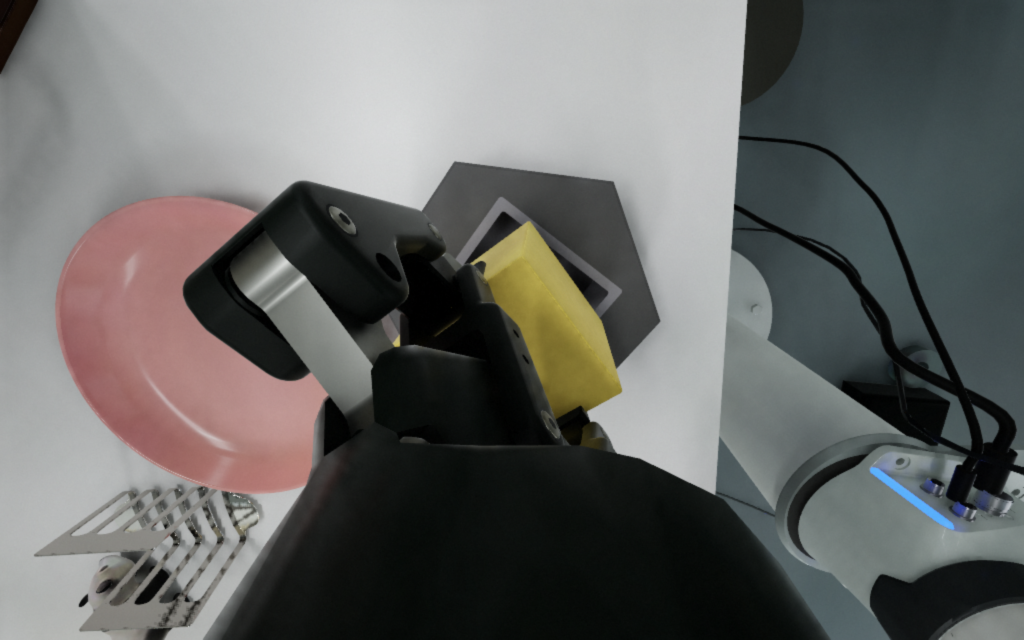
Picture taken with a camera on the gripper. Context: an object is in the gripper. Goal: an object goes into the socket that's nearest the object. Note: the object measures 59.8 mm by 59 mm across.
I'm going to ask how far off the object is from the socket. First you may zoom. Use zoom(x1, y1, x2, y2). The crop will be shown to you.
zoom(350, 100, 690, 440)
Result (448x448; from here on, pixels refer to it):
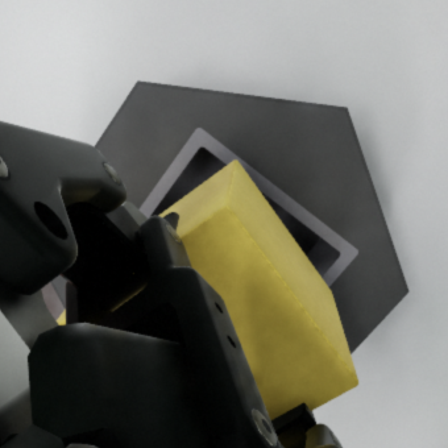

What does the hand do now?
Swing the object's back end 2° right and 4° towards the camera, pivoting on its leading end. Twist it 17° counterclockwise, as seen from its back end. Then guide it straight in.

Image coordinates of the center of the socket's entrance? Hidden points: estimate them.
[220, 268]

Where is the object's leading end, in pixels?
[218, 273]

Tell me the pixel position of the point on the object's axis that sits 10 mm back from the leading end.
[217, 283]

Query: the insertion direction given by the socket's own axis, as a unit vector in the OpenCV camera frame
[0.03, -0.32, 0.95]

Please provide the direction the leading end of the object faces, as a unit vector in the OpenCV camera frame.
[0.07, -0.39, 0.92]

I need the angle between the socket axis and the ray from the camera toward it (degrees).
17

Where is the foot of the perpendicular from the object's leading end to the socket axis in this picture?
[219, 274]

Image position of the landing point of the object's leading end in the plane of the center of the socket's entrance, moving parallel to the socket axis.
[219, 267]
